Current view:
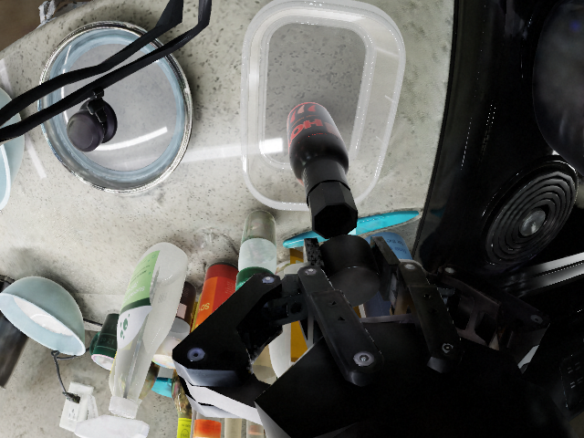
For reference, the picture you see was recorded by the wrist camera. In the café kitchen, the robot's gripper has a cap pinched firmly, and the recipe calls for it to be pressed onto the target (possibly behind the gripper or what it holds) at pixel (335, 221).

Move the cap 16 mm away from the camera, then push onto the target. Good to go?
No. That move goes the wrong way. Tilt the cap's rear end 6° away from the camera, pivoting on its leading end. Shift the cap 16 mm towards the camera. Then slide it straight on.
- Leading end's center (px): [342, 257]
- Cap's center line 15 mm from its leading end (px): [347, 275]
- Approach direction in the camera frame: [-0.04, -0.63, 0.77]
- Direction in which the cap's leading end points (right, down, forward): [-0.03, -0.55, 0.83]
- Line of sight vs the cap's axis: 42°
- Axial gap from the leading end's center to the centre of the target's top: 15 mm
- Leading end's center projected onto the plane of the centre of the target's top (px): [339, 240]
